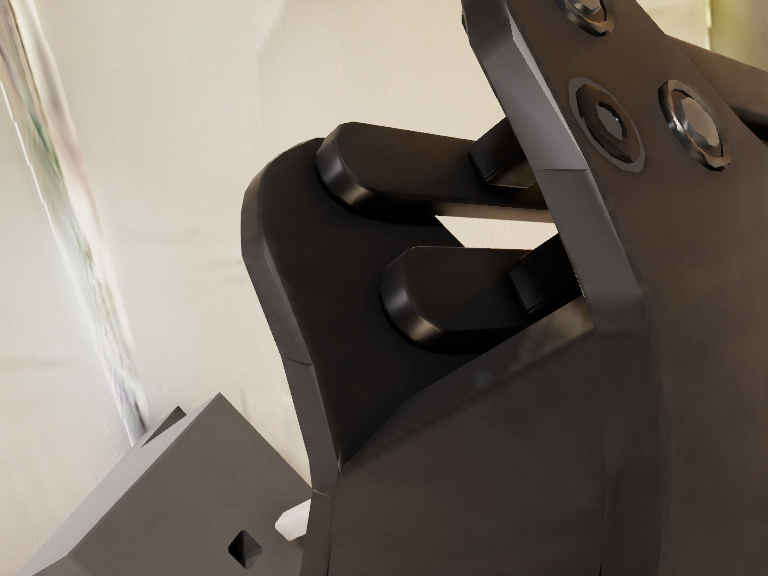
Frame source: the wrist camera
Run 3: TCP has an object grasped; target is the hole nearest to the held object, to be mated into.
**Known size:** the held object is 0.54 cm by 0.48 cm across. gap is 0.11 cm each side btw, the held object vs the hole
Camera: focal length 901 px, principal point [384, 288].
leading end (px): [287, 526]
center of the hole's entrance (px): [245, 549]
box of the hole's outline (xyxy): [226, 527, 264, 571]
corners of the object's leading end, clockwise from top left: [284, 510], [300, 527], [289, 542], [273, 526]
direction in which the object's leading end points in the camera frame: [-0.56, 0.43, 0.71]
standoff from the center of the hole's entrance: 17.6 mm
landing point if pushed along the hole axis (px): [250, 543]

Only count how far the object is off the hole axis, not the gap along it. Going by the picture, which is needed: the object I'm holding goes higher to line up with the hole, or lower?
lower

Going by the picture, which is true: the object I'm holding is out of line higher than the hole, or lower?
higher

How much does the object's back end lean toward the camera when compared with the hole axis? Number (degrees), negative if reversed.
2

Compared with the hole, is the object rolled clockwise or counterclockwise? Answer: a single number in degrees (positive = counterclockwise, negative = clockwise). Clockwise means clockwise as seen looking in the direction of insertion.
0

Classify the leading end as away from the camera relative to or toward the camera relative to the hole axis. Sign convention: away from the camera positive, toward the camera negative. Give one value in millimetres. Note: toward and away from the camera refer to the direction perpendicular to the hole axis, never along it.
1.8

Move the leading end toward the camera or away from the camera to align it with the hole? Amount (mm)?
1.8 mm toward

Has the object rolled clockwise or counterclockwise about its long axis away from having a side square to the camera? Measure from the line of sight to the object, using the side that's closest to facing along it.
counterclockwise
